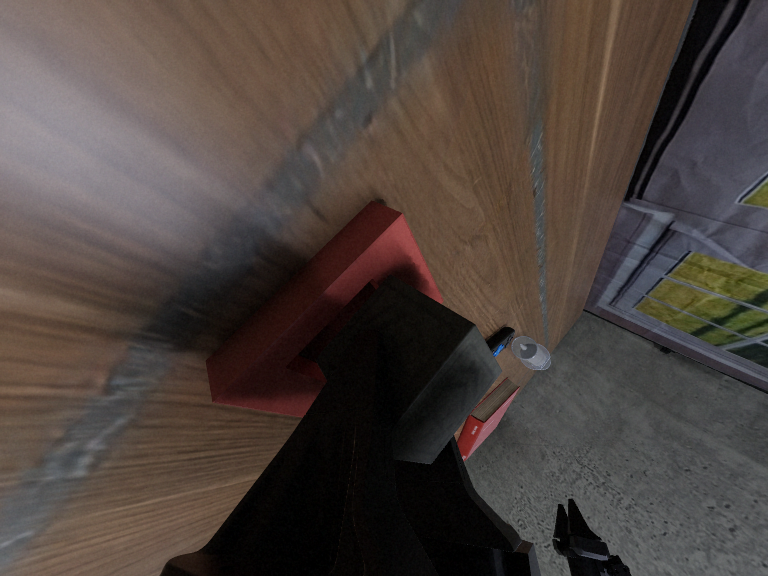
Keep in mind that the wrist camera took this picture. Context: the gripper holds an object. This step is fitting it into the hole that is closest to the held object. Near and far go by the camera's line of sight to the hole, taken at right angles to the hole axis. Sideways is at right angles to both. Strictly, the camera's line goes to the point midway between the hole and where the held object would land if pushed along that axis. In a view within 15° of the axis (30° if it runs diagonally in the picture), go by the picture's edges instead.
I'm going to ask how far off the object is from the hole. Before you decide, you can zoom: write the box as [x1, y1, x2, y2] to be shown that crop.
[240, 180, 560, 500]
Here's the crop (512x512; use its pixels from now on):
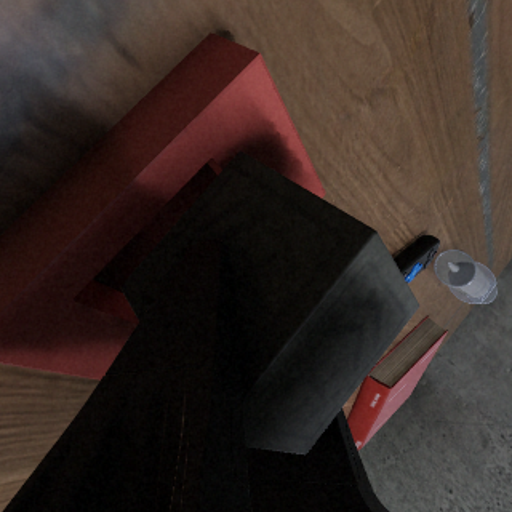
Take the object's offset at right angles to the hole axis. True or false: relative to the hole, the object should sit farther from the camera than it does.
True
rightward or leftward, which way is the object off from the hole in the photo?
rightward
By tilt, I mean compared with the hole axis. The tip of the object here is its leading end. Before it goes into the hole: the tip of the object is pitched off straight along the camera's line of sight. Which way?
Away from the lens
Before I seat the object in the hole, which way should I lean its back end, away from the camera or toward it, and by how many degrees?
Away from the camera, by 7 degrees.
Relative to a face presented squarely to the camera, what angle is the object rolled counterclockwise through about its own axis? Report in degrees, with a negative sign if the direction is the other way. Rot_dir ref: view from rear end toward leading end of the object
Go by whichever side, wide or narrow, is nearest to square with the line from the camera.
4
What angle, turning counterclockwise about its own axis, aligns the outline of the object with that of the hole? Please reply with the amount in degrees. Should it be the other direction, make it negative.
-2
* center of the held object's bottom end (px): (224, 250)
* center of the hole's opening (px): (188, 258)
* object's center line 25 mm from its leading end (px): (269, 294)
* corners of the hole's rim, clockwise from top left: (211, 157), (270, 229), (171, 337), (71, 300)
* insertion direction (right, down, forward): [-0.60, -0.47, 0.65]
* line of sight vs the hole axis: 54 degrees
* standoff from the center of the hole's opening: 0.0093 m
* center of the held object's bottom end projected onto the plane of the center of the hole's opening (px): (209, 235)
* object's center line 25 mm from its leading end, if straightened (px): (271, 299)
